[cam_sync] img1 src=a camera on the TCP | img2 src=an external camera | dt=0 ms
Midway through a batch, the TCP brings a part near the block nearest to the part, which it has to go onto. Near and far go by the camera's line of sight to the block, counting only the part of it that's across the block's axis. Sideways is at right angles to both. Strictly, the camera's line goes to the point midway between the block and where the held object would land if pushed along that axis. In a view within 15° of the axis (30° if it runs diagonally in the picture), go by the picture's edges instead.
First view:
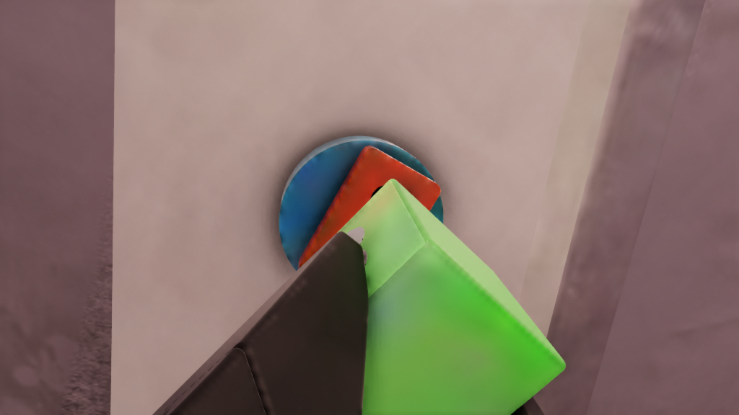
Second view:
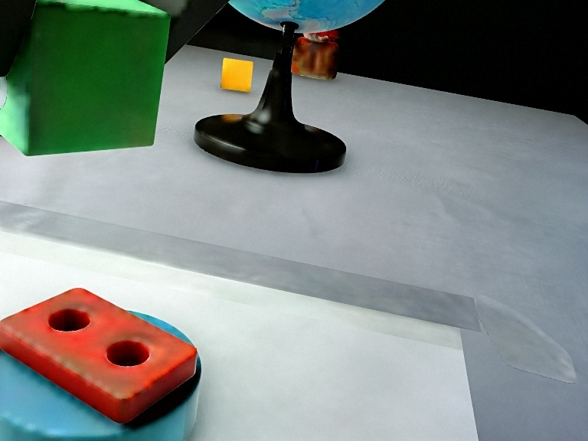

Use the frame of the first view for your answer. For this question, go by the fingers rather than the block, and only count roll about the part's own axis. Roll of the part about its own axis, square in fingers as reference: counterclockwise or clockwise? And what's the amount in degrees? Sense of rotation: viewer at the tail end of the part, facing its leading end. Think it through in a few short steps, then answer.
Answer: Across its leading end, its midline runs from (340, 327) to (445, 225)
Square in the fingers, that would run from (342, 328) to (443, 224)
So it's rolled about 2° clockwise
Answer: Clockwise, 2 degrees

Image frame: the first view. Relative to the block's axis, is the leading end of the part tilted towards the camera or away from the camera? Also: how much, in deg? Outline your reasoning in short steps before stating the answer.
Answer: If it were straight, the part would be seen about 26° from end-on
It's seen about 29° from end-on
Its tail end leans 29 - 26 = 3° away from the camera, so its leading end points towards the camera
Answer: Towards, 3 degrees

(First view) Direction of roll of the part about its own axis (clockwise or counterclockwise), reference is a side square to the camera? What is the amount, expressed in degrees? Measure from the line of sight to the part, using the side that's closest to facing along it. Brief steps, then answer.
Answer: Across its leading end, its midline runs from (340, 327) to (445, 225)
Square to the camera, that would run from (319, 300) to (463, 255)
So it's rolled about 29° counterclockwise
Answer: Counterclockwise, 29 degrees

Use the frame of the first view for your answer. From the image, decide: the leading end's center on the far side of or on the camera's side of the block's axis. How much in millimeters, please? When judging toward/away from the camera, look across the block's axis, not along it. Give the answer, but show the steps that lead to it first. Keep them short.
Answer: The first view: leading end at (391, 277), block at (370, 231)
The second view: leading end at (62, 127), block at (98, 334)
Let g be the gap along the axis, d the offset away from the first view's camera, and s the offset to the right in the first view
s ≈ -0.3 mm
In the first view it looks 9.3 mm out along the axis: 0.34 g + 0.94 d = 9.3
In the second view it looks 41.9 mm out along the axis: 0.83 g + 0.09 d + 0.55 s = 41.9
Solving: g = 51.6 mm, d = -8.8 mm
Answer: Camera's side, 8.8 mm

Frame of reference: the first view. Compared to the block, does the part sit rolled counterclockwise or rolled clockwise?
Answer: Clockwise

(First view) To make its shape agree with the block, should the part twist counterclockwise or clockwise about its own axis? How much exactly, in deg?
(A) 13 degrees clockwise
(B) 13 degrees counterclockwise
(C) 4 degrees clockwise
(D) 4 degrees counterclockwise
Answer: B

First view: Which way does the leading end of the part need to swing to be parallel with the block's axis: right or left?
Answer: Left

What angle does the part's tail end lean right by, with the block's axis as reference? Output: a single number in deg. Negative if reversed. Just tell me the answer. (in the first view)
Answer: -4
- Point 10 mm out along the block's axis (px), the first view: (375, 242)
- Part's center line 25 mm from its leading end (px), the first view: (420, 369)
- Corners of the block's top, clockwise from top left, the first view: (369, 144), (445, 188), (370, 309), (294, 274)
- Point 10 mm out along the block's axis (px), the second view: (99, 299)
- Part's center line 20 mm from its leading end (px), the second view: (68, 29)
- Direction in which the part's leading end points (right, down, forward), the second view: [-0.22, 0.88, 0.41]
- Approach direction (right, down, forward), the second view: [-0.15, 0.92, 0.37]
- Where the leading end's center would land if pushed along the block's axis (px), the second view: (59, 339)
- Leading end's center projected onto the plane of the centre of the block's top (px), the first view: (356, 205)
